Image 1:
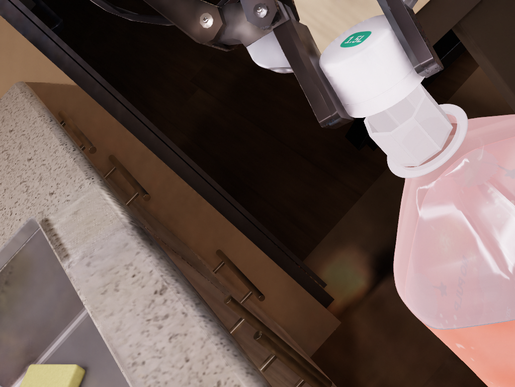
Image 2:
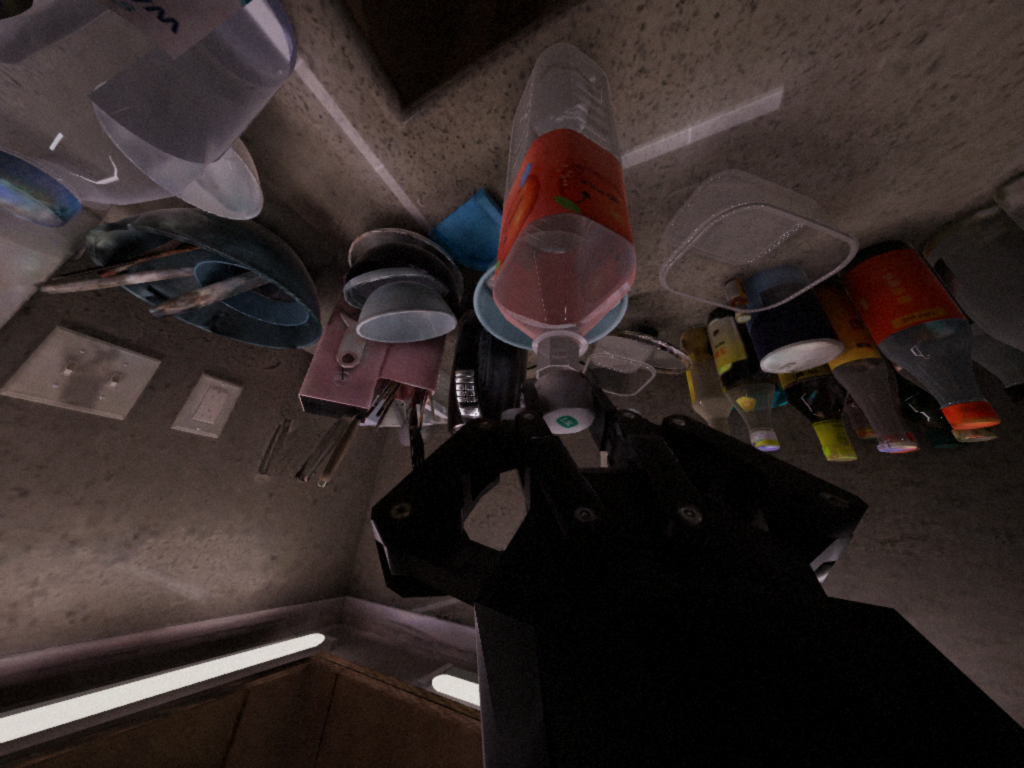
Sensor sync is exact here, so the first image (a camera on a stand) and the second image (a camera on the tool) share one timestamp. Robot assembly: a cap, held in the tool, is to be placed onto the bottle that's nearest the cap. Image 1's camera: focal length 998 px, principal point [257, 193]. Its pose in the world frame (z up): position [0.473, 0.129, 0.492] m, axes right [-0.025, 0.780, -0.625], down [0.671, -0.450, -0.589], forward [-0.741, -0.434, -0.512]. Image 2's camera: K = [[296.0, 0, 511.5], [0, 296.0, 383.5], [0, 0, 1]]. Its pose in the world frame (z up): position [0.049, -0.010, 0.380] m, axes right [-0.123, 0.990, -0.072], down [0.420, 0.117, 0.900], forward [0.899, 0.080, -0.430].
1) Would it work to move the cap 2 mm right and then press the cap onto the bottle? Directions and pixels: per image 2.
No. That move goes the wrong way. Swing the cap's back end 7 deg left and 10 deg to the far side, pivoting on its leading end. Shift the cap 2 mm left. Then guide it straight on.
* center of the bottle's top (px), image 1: [394, 108]
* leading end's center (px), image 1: [387, 89]
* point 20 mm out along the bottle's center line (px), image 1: [361, 71]
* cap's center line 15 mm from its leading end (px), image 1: [365, 55]
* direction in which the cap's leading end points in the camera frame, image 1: [0.54, 0.74, 0.39]
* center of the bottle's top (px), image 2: [557, 375]
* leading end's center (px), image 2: [561, 386]
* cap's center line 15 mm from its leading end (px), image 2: [565, 410]
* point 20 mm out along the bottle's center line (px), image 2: [557, 408]
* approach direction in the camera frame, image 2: [0.07, -0.90, 0.43]
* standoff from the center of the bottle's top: 7 mm
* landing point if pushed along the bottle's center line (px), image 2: [561, 375]
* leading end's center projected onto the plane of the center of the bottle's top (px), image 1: [399, 103]

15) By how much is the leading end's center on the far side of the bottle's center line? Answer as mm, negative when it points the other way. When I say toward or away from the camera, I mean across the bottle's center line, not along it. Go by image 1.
0
